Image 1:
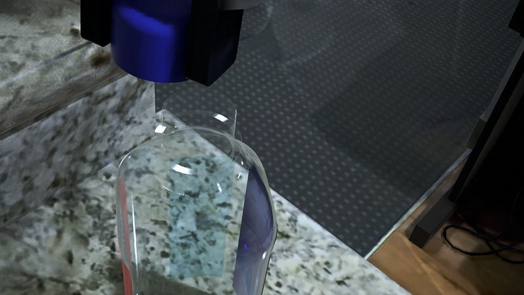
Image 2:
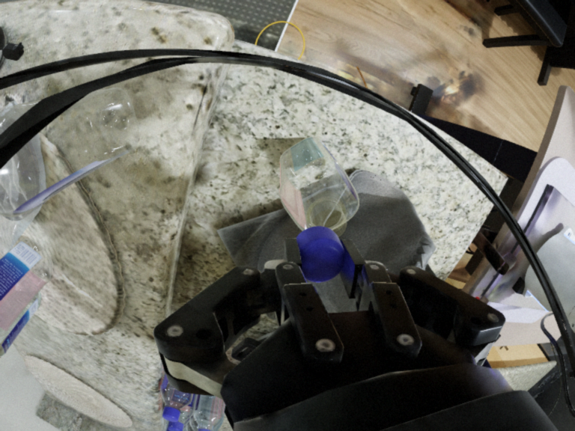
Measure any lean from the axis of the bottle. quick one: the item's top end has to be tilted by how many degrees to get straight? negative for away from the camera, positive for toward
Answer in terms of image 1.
+3°
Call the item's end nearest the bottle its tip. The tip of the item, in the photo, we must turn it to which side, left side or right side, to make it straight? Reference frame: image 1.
right
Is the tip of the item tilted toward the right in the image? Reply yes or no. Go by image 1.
no
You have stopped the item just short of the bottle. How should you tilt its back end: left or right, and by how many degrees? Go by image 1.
Left, 4°
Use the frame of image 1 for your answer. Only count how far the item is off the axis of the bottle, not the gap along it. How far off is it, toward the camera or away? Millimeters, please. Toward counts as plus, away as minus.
-1.5 mm
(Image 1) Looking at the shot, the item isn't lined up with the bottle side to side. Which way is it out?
Left
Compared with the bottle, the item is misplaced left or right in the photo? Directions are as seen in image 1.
Left
